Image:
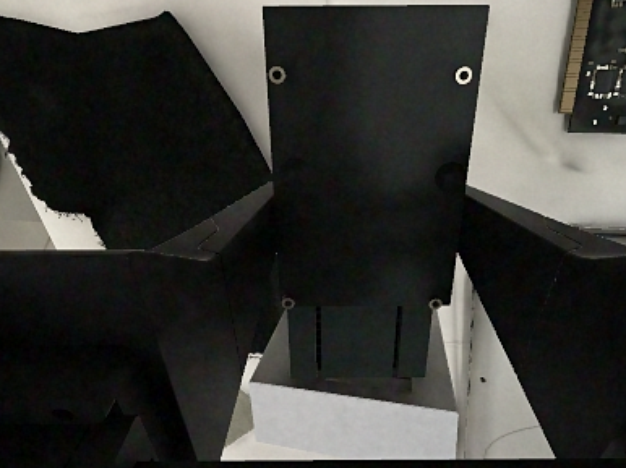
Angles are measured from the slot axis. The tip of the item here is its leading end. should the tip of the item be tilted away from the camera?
no
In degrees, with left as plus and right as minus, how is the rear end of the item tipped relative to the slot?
-2.3°
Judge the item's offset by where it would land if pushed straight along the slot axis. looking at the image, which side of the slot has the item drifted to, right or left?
right
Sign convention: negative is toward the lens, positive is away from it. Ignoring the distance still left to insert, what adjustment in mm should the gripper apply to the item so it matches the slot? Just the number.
10
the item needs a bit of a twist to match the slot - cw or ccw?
cw
